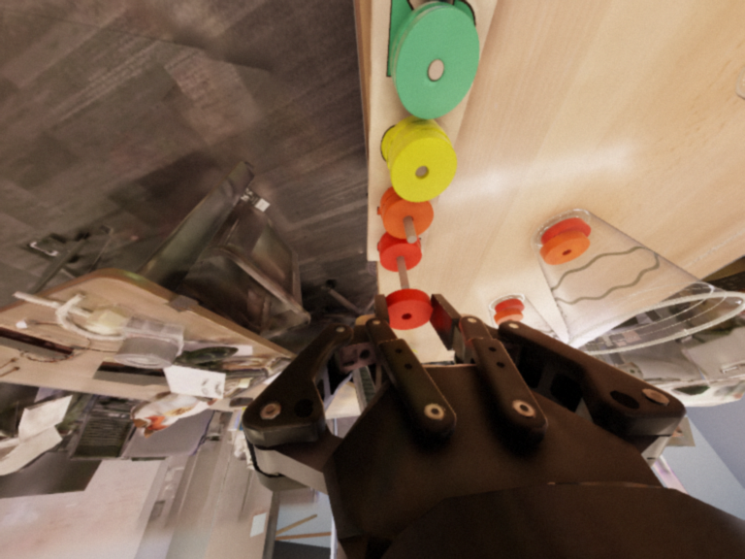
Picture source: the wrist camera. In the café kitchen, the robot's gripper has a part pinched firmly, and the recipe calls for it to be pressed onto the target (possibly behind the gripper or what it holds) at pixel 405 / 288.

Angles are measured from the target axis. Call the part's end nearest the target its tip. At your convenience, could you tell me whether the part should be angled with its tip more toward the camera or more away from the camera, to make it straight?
Toward

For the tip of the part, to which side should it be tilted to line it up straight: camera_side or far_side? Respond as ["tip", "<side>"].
["tip", "camera_side"]

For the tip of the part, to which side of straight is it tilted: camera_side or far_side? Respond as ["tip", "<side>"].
["tip", "far_side"]

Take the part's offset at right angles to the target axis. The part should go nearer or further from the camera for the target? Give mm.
Further, 2.3 mm.

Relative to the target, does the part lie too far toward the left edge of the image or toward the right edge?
It lies too far toward the left edge.
